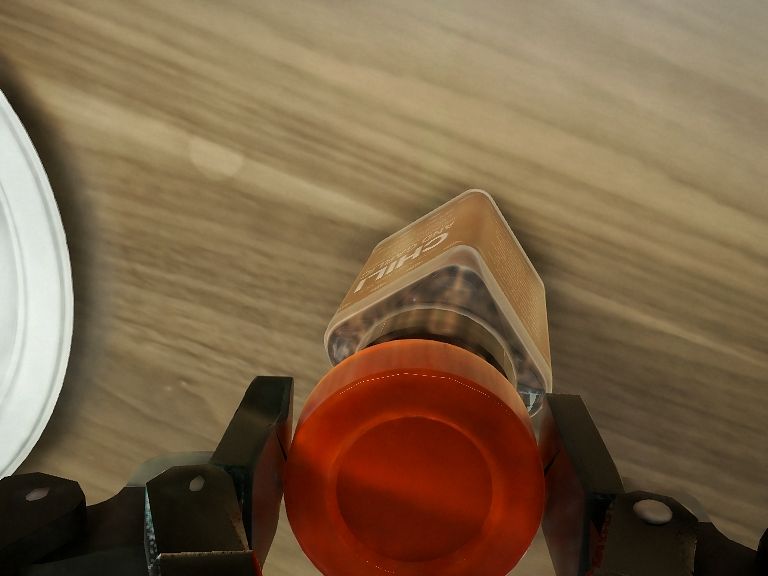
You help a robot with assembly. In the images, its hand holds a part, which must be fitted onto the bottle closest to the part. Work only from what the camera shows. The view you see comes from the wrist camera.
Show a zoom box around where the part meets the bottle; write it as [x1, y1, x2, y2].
[150, 146, 580, 576]
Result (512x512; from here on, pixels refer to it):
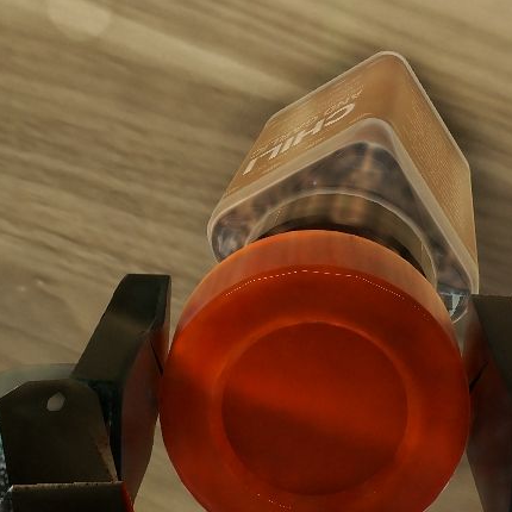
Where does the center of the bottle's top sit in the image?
(328, 314)
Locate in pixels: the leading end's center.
(314, 367)
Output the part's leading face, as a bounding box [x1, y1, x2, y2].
[172, 229, 459, 498]
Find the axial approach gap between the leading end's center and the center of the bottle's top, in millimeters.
22.8 mm
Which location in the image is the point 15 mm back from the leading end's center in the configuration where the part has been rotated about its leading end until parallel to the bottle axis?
(302, 419)
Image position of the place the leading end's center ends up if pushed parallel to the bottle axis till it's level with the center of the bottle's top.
(329, 305)
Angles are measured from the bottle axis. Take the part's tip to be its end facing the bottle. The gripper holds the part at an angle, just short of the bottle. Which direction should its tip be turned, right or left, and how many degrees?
Right, 5 degrees
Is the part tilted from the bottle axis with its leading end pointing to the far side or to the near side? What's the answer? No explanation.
Far side
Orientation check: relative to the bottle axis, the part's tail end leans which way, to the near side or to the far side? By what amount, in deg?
Near side, 6°
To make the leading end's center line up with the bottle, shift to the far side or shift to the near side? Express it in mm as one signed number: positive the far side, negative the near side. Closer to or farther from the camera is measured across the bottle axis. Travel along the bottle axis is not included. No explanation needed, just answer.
1.8
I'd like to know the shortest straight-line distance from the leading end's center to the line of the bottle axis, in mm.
1.8 mm
